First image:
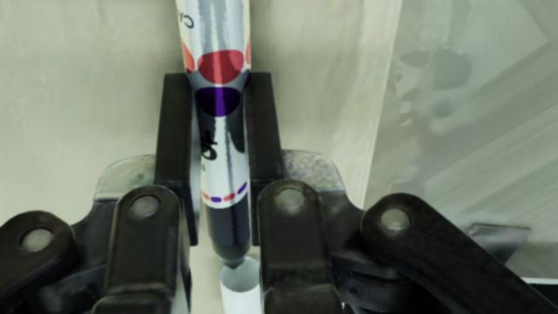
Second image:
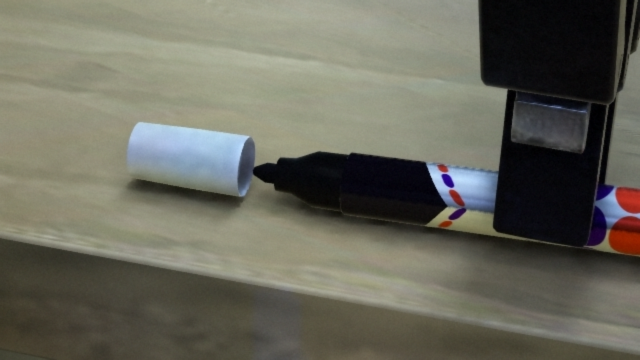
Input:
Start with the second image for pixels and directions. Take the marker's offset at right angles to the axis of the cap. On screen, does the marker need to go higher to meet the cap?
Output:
Yes

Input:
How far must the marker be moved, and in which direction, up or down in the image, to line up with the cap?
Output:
0.7 mm up

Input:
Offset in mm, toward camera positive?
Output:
-2.9 mm
